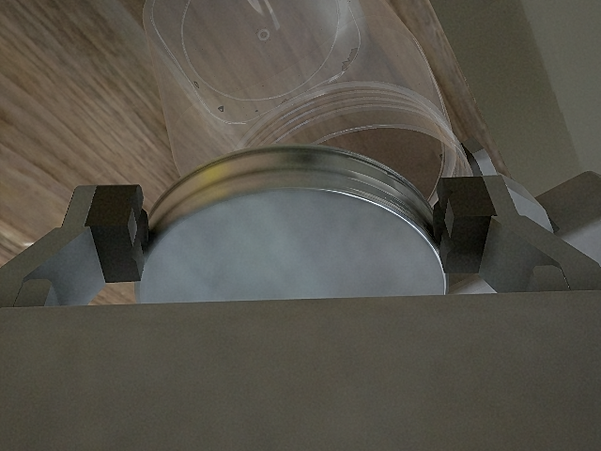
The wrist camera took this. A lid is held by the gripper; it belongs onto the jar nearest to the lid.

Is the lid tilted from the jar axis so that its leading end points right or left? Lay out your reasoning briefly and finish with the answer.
Leading end at [291, 262]
10 mm back along its center line: [292, 289]
If it were straight, that would be at [301, 288]
The difference has a component of 8.5 px left
At about 3.71 px/mm, that's 8.5 / 3.71 = 2.3 mm
Its back end leans asin(2.3 / 10) = 13° that way, so its leading end points right
Answer: Right
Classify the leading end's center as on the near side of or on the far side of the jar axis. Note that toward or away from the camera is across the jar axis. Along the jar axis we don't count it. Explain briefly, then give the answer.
Leading end at [291, 262], jar at [356, 230]
Gap along the axis ≈ 10.6 mm
Pushed straight on, it lands at [282, 236]
Its miss has a component of 22.6 px to the near side
Scale that way ≈ 2.33 px/mm
Offset = 22.6 / 2.33 = 9.7 mm
Answer: Near side
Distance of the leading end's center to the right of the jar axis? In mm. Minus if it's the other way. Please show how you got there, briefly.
Leading end at [291, 262], jar at [356, 230]
Gap along the axis ≈ 10.6 mm
Pushed straight on, it lands at [282, 236]
Its miss has a component of 71.2 px left
Scale that way ≈ 3.39 px/mm
Offset = 71.2 / 3.39 = 21.0 mm
Answer: -21.0
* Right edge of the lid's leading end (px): [440, 227]
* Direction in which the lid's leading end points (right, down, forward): [-0.02, -0.69, 0.72]
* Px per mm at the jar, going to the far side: 2.3
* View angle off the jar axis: 48 degrees
